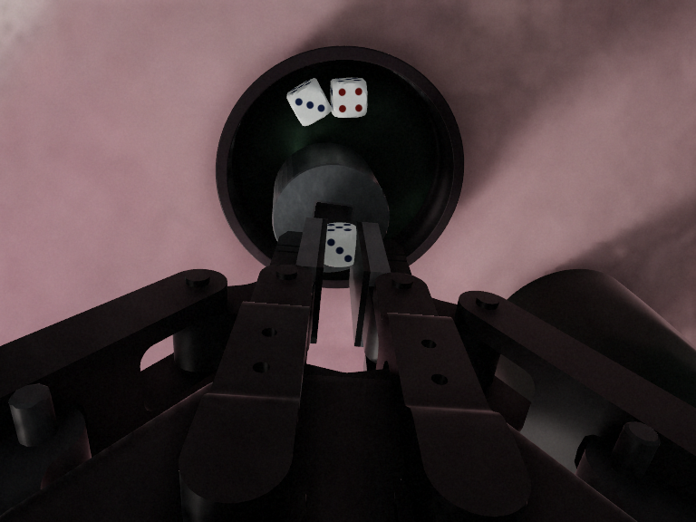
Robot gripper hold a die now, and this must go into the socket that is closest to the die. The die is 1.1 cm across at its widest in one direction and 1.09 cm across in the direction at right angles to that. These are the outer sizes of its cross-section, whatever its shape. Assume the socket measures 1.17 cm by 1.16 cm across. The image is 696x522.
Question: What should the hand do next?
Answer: Swing the die's rear end 4 degrees to the right and 7 degrees away from the viewer, pivoting on its leading end. Turn it 11 degrees clockwise, as seen from its rear end. Shift the die 1.1 mm to the left and 5.3 mm toward the viewer. Then guide it straight in.
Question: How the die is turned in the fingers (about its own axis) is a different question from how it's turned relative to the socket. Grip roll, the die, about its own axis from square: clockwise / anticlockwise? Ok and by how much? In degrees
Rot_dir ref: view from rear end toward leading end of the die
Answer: anticlockwise, 6 degrees
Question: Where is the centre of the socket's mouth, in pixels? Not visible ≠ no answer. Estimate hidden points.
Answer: (331, 221)
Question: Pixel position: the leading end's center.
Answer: (339, 238)
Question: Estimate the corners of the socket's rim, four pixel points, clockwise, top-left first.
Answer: (316, 201), (353, 207), (346, 240), (310, 235)
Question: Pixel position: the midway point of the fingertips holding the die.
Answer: (338, 258)
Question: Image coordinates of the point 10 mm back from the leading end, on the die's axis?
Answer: (339, 249)
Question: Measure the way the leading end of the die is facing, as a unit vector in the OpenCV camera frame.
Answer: [-0.03, -0.37, 0.93]
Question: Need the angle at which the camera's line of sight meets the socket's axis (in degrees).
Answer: 23 degrees
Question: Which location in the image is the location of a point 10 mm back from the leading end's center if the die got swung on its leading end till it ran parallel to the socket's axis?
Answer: (342, 252)
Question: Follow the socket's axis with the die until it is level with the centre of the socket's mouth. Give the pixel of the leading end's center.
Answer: (338, 235)
